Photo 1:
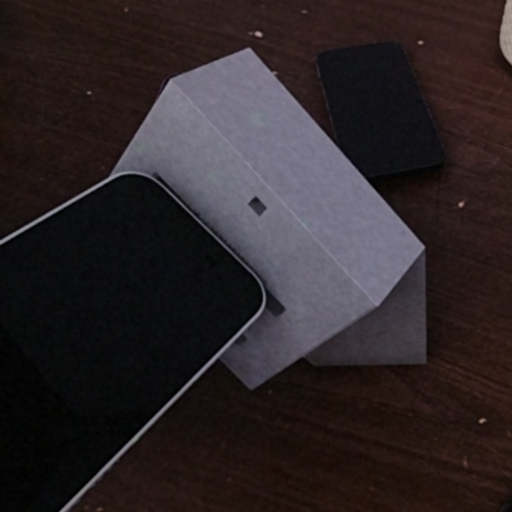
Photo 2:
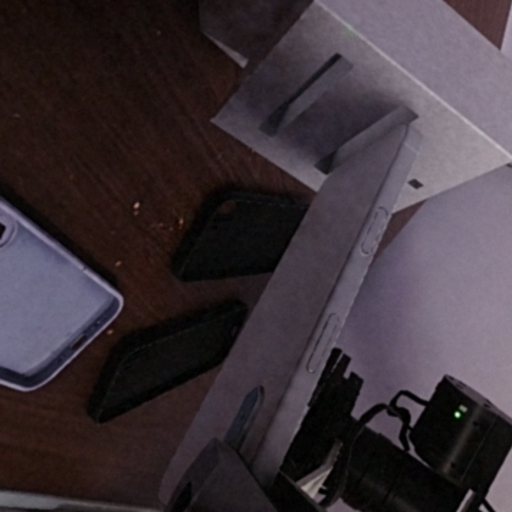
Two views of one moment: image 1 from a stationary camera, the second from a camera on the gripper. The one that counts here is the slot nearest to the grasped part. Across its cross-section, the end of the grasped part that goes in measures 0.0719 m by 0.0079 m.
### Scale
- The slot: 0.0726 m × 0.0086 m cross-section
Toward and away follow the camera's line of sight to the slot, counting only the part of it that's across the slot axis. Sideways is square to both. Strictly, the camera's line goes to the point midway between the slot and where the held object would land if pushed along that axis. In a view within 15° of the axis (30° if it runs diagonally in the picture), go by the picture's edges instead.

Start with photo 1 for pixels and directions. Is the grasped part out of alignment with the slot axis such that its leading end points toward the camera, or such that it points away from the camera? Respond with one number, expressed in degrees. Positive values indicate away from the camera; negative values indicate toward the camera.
-3

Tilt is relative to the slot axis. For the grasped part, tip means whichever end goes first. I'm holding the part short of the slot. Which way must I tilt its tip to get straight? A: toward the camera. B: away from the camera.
B

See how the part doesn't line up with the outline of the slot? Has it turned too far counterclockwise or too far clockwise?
counterclockwise

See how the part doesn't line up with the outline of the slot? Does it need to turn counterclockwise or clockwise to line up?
clockwise

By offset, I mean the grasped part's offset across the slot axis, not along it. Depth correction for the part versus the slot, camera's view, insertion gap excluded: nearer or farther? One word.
farther

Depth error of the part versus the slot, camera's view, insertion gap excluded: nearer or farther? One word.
nearer
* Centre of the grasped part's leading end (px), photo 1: (207, 234)
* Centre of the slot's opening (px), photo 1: (217, 247)
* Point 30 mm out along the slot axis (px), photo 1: (163, 288)
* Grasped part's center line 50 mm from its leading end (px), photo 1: (105, 313)
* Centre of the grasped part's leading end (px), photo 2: (373, 150)
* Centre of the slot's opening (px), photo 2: (360, 144)
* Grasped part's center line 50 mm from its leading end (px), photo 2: (325, 246)
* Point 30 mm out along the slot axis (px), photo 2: (336, 199)
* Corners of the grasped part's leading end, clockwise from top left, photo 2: (334, 167), (406, 118), (421, 130), (347, 177)
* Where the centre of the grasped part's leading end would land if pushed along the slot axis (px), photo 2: (375, 145)
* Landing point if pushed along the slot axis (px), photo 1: (212, 230)
